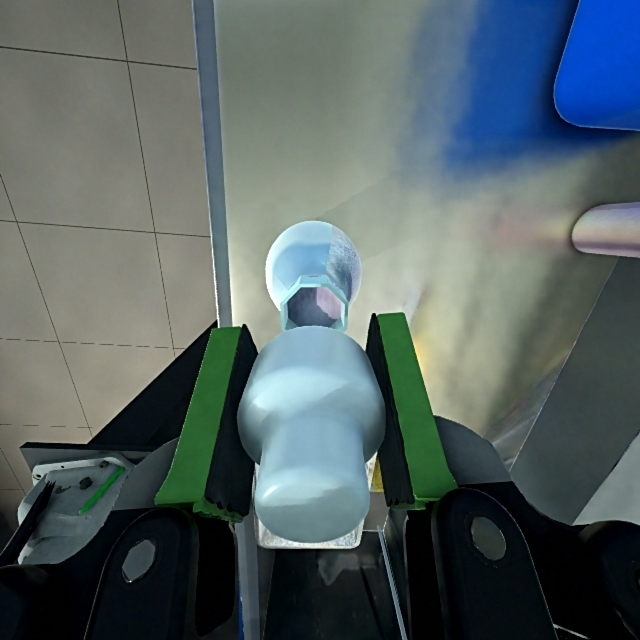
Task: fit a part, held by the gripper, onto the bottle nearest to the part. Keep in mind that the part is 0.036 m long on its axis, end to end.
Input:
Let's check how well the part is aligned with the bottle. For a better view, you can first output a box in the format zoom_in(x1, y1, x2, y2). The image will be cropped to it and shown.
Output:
zoom_in(80, 250, 460, 630)
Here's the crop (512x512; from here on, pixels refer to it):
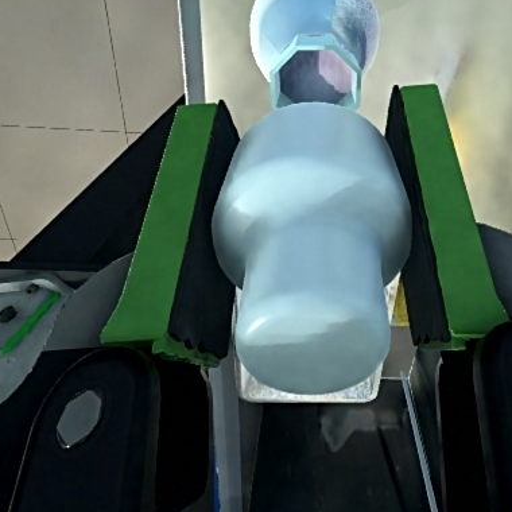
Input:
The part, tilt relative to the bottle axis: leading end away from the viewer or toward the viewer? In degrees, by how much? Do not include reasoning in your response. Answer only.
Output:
Toward, 1°
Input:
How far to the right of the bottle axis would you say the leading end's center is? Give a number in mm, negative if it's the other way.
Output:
-1
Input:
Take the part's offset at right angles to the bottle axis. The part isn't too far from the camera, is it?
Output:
Yes, it is.
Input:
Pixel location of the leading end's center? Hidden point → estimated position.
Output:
(313, 171)
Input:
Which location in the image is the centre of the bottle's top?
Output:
(315, 90)
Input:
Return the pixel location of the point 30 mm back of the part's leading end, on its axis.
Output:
(313, 305)
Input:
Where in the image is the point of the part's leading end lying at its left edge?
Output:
(234, 172)
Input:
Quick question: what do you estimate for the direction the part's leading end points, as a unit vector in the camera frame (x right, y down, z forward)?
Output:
[-0.03, -0.38, 0.92]
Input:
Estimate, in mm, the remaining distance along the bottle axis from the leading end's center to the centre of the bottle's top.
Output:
31 mm
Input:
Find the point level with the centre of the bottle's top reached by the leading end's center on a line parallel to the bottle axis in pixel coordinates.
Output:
(313, 113)
